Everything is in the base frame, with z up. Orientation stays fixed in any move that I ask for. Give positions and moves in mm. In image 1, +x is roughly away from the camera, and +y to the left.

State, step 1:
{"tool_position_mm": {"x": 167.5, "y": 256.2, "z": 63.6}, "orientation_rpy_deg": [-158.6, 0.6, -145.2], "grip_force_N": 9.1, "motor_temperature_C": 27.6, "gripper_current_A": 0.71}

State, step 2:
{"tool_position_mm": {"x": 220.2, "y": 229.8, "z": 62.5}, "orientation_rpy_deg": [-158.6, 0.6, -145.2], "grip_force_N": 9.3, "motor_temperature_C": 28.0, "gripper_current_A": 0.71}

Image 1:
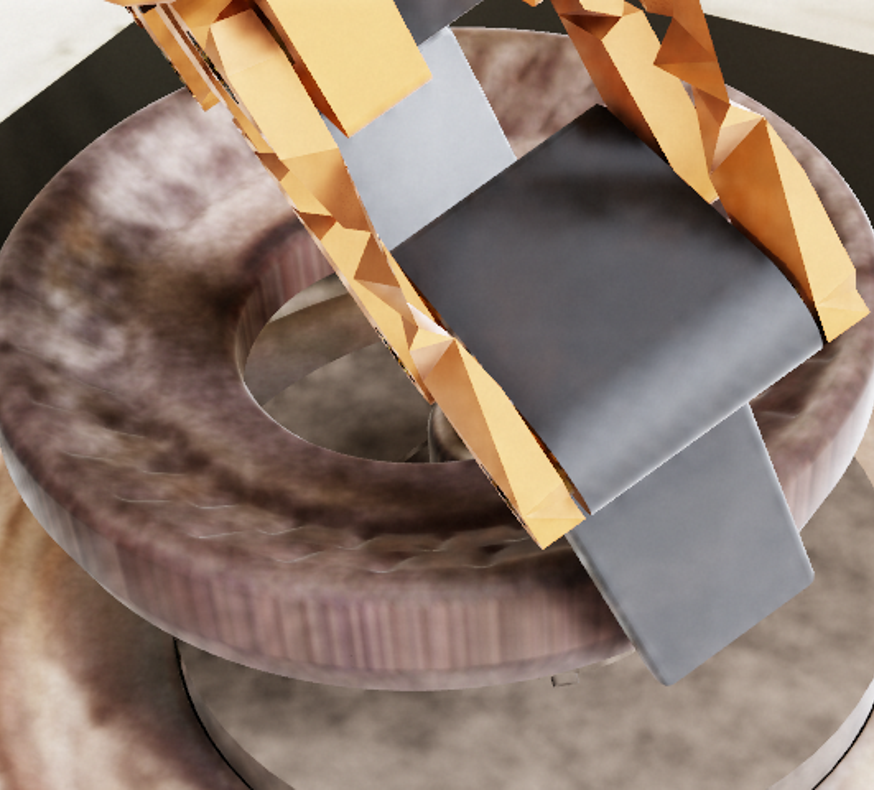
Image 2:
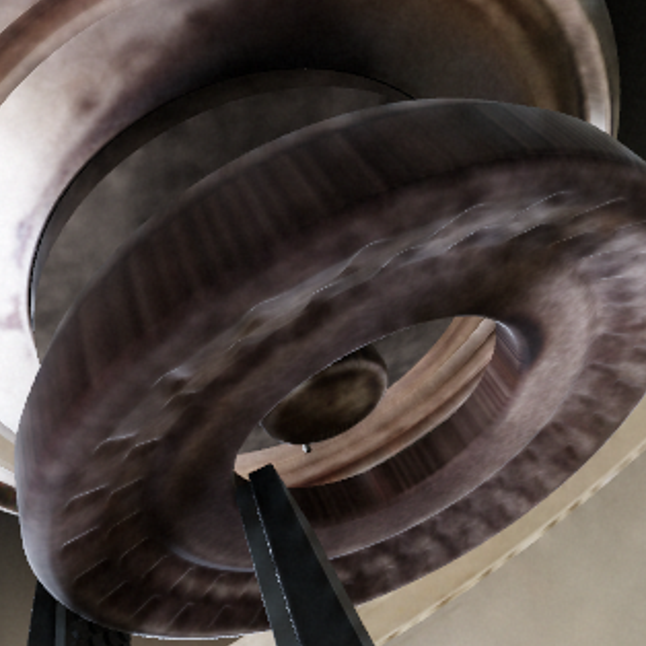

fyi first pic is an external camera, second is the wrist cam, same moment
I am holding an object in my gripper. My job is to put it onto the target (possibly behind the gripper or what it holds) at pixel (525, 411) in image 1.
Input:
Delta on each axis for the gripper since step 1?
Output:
{"x": 52.7, "y": -26.4, "z": -1.1}
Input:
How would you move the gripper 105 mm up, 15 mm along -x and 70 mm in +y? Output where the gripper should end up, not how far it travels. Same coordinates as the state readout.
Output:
{"x": 205.2, "y": 299.8, "z": 167.5}
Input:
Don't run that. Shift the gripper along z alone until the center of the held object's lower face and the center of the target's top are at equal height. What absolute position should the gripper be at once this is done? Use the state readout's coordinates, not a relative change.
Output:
{"x": 220.2, "y": 229.8, "z": 53.7}
